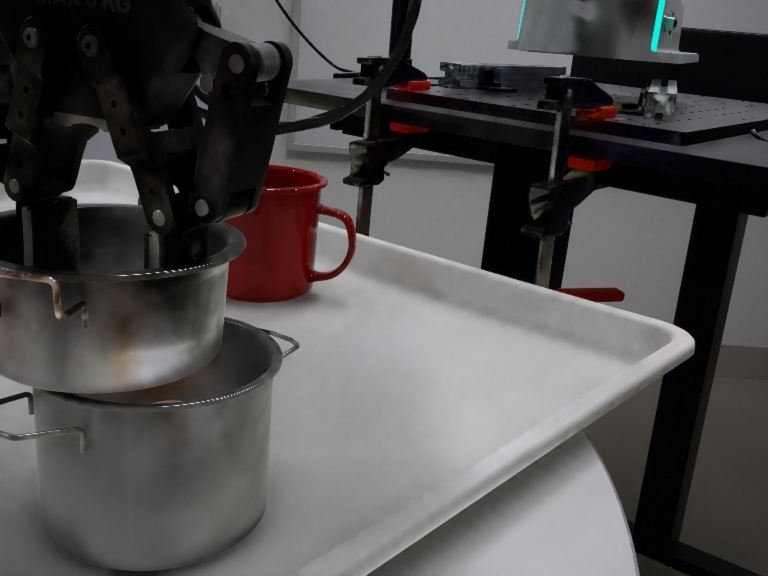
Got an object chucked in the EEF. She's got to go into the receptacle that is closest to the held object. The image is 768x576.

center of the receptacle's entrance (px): [156, 351]
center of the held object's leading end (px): [106, 349]
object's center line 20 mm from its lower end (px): [105, 299]
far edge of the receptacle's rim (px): [153, 311]
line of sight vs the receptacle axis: 67 degrees
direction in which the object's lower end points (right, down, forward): [-0.08, 0.95, 0.30]
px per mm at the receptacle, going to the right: 2.7
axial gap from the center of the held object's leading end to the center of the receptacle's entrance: 2 mm
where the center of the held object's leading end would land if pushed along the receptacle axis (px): [106, 353]
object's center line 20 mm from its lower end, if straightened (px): [105, 299]
